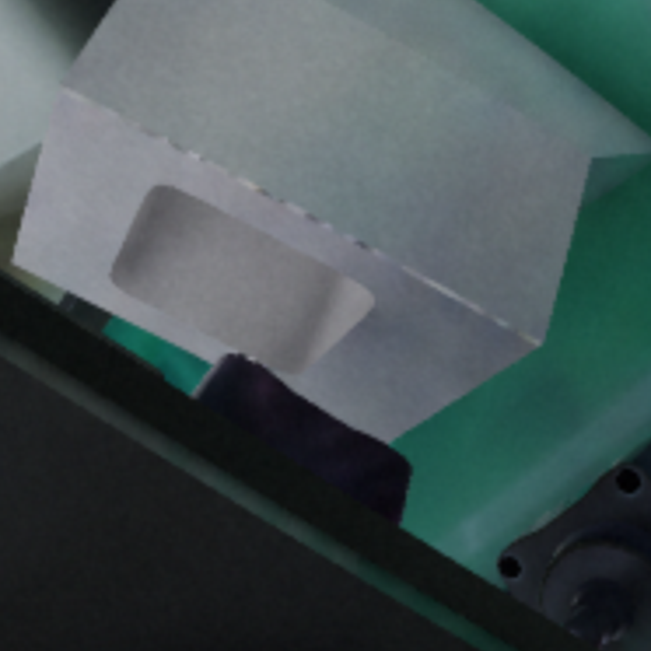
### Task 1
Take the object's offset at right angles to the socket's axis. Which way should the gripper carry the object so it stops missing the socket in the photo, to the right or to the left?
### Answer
It should carry it to the left.
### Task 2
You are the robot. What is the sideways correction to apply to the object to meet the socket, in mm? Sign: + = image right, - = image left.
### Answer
-19.6 mm
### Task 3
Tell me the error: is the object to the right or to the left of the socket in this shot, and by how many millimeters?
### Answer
To the right, 19.6 millimeters
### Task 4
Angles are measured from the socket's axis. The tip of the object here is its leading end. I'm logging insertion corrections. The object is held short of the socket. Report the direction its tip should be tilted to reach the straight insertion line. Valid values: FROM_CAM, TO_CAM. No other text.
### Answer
TO_CAM
